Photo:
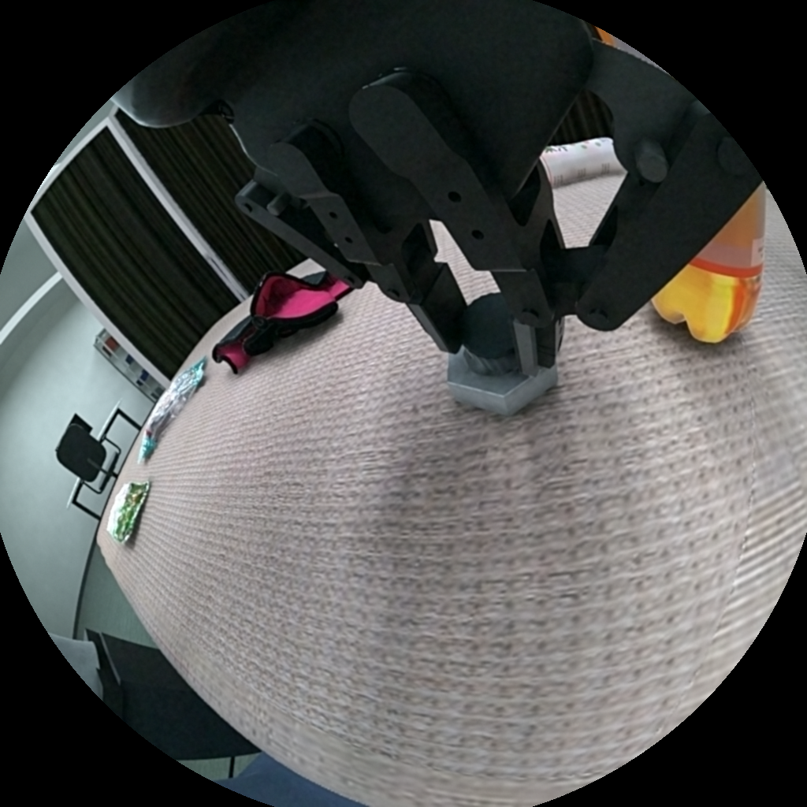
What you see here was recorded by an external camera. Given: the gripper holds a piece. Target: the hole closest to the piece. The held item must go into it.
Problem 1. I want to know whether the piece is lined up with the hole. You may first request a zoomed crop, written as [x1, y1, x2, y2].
[440, 280, 600, 440]
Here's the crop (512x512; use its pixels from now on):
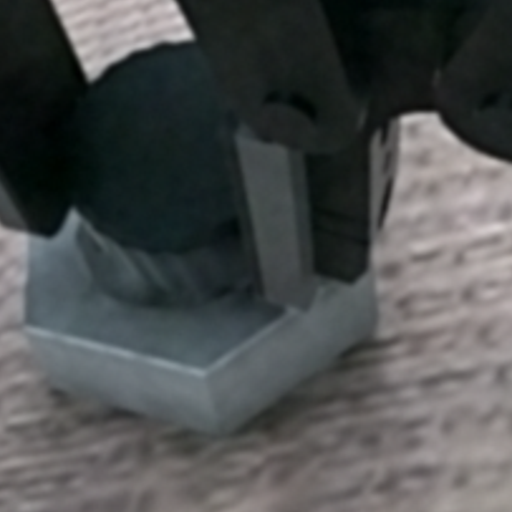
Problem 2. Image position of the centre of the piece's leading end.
(195, 185)
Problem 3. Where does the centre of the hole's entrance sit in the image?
(184, 220)
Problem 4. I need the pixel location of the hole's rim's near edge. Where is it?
(207, 302)
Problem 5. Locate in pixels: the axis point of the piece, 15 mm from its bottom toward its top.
(169, 137)
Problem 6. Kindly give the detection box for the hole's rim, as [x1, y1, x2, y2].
[74, 146, 299, 308]
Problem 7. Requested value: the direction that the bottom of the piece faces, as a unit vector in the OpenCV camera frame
[0.50, 0.21, 0.84]
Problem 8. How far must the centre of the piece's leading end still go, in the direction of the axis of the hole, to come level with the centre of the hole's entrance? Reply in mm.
8.0 mm
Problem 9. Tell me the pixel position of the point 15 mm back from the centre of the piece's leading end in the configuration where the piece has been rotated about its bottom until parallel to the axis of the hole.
(168, 100)
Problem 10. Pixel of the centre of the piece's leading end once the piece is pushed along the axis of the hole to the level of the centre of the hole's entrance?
(207, 226)
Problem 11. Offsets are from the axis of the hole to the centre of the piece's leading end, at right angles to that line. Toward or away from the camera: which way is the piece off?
Toward the camera
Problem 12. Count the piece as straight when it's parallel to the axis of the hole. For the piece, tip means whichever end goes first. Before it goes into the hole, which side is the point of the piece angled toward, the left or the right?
It's angled toward the right.
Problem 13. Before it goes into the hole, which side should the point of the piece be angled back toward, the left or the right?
It should be angled back toward the left.
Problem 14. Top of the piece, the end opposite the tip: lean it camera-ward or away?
Away
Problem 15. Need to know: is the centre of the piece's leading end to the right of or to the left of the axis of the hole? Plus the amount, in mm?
Right, 3.0 mm
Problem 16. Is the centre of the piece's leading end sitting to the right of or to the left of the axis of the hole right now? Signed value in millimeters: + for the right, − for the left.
3.0
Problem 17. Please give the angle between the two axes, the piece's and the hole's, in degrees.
24°
